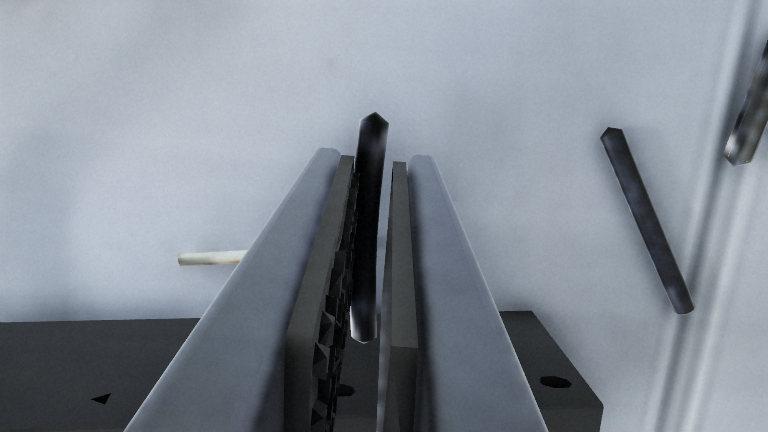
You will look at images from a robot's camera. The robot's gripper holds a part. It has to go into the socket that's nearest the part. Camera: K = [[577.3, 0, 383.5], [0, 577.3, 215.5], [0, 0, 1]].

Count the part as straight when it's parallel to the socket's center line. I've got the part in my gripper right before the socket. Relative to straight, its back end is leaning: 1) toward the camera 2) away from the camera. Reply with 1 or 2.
1
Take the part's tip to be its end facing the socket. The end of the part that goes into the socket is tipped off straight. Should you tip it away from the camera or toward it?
toward
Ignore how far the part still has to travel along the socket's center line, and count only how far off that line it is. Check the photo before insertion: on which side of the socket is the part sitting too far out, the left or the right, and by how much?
The right, 4.1 mm
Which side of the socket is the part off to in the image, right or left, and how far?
Right, 4.1 mm
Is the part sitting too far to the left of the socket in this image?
No
